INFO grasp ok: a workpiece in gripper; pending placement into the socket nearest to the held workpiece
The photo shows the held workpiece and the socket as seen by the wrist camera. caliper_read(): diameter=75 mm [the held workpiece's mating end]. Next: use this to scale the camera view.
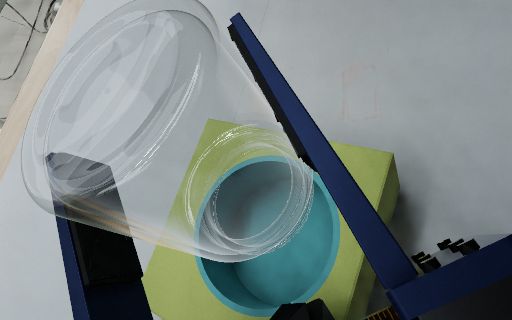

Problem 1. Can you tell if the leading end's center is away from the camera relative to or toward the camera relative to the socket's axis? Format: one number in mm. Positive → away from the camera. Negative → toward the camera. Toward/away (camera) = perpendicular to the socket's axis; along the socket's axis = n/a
7.3
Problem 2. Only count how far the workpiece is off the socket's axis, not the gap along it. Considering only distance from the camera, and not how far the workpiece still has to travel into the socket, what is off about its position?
It is too far from the camera
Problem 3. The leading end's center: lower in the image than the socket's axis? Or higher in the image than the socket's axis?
higher
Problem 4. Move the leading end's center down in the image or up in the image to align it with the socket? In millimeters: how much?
down, 15.2 mm
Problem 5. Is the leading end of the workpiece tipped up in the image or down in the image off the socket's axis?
down
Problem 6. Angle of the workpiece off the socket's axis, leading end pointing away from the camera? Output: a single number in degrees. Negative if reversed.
-4
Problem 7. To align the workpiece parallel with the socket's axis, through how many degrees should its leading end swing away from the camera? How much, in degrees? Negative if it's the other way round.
4
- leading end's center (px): (259, 196)
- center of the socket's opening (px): (260, 229)
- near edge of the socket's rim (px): (326, 264)
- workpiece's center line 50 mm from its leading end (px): (206, 159)
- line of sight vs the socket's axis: 26°
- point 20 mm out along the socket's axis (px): (242, 222)
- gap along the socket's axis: 2.8 mm
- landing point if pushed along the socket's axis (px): (261, 198)
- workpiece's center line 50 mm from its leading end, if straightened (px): (209, 167)
